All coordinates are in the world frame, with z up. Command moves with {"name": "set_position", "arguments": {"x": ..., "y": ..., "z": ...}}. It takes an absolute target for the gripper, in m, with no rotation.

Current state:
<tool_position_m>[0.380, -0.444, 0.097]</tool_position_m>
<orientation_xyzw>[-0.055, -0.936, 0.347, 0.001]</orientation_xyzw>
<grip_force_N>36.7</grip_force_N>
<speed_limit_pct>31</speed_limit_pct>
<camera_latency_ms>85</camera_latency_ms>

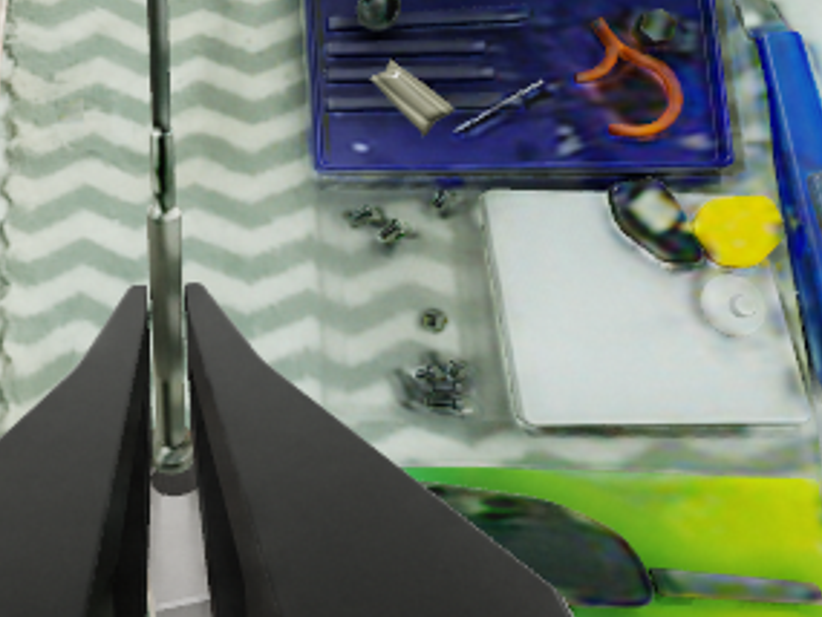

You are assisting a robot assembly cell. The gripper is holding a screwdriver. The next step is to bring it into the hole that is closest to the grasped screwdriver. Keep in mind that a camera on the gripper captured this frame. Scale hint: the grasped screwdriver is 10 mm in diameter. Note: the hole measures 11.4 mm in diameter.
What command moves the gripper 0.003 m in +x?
{"name": "set_position", "arguments": {"x": 0.383, "y": -0.444, "z": 0.097}}
